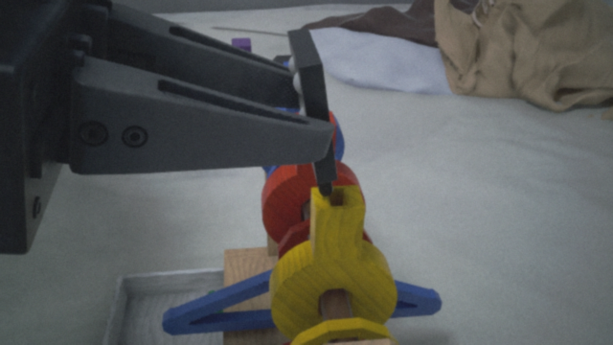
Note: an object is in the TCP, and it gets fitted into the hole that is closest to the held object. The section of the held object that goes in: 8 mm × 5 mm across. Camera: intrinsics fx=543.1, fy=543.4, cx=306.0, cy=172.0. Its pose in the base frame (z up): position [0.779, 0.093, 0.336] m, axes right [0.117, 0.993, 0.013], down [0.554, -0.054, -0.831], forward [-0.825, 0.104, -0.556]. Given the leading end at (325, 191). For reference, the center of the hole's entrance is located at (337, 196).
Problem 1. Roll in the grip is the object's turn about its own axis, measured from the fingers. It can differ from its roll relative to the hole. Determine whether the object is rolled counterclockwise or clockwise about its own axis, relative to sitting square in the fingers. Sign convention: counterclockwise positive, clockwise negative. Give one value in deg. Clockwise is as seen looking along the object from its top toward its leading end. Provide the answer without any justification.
0
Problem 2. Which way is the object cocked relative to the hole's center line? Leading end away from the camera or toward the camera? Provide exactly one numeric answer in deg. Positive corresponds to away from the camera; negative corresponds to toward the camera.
2
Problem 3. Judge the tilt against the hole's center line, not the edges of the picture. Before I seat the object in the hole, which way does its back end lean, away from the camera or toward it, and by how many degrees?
Toward the camera, by 2 degrees.
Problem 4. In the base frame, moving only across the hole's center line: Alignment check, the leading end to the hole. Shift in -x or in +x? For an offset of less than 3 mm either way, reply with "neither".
neither
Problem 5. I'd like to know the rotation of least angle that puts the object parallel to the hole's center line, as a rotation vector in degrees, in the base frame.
[-9, -1, 0]
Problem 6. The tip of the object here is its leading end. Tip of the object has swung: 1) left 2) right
2
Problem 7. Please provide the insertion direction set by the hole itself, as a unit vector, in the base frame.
[0.00, 0.00, -1.00]
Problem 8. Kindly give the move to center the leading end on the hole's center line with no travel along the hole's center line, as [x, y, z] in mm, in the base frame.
[1.9, 4.3, 0.0]
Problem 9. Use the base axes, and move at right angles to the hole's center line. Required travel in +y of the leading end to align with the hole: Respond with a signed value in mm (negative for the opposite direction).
4.3
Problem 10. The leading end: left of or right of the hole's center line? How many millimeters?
Left, 4.5 mm
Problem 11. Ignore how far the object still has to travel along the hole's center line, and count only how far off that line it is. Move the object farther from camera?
No
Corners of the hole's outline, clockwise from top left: (326, 189), (344, 188), (349, 204), (330, 205)
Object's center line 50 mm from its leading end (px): (306, 66)
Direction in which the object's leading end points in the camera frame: [0.14, 0.81, 0.58]
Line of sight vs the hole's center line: 54 degrees
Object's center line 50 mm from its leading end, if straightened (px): (330, 63)
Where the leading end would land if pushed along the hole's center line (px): (325, 194)
